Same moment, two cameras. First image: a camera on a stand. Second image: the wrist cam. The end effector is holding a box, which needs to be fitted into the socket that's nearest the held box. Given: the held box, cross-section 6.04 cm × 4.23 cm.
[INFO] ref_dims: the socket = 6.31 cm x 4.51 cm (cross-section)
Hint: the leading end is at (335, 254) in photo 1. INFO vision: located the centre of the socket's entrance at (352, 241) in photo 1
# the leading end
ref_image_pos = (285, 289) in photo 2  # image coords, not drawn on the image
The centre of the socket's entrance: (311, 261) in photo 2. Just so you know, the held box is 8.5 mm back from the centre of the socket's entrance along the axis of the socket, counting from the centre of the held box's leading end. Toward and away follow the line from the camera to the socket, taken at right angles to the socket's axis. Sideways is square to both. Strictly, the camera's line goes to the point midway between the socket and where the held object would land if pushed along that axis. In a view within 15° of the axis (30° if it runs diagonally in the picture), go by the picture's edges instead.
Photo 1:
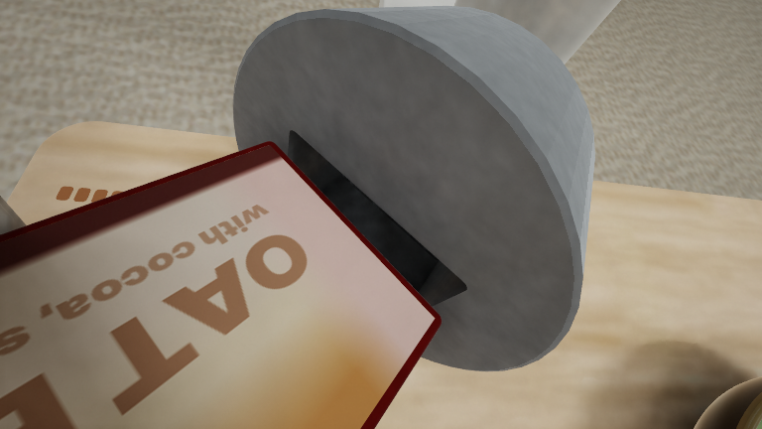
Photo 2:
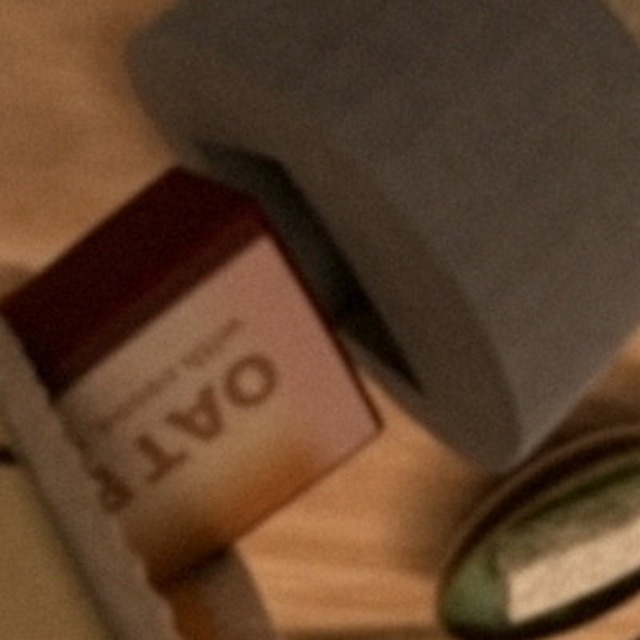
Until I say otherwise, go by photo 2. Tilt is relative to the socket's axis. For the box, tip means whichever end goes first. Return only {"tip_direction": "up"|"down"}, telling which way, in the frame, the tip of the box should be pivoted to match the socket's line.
{"tip_direction": "up"}
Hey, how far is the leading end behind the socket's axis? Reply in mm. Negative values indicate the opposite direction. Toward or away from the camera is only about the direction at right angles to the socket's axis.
-2
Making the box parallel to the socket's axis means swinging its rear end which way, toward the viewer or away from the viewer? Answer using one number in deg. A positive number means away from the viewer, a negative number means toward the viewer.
1.3
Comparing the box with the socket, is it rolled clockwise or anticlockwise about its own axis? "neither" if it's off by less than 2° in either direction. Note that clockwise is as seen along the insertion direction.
neither
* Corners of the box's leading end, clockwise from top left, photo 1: (272, 136), (447, 318), (381, 340), (273, 219)
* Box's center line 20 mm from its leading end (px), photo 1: (276, 301)
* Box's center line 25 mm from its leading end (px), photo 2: (191, 362)
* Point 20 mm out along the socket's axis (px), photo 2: (242, 323)
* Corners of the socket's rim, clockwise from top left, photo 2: (187, 137), (278, 158), (428, 400), (327, 322)
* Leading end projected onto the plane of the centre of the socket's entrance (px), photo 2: (315, 263)
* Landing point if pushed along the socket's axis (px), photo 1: (353, 238)
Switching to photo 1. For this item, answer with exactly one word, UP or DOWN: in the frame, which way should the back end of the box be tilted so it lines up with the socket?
DOWN
